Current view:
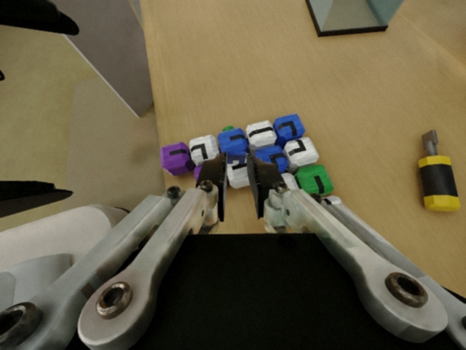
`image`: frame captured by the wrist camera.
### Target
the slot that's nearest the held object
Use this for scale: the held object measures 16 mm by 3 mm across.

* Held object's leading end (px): (235, 163)
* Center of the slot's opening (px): (240, 165)
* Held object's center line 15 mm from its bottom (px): (236, 157)
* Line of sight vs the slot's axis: 23°
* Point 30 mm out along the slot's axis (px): (240, 150)
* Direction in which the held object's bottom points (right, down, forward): [-0.01, 0.30, 0.95]
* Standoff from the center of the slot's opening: 0.51 cm
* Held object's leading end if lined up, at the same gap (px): (240, 163)
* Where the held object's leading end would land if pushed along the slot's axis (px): (235, 165)

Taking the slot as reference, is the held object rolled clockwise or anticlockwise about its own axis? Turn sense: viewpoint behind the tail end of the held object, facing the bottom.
Clockwise

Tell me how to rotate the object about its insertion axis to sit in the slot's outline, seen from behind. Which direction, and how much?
Counterclockwise, 14 degrees

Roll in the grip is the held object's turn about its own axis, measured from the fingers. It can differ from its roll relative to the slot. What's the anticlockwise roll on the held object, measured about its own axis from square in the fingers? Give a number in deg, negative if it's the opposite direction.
0

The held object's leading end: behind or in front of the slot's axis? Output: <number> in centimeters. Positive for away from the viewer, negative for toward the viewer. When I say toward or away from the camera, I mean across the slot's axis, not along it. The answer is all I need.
0.04
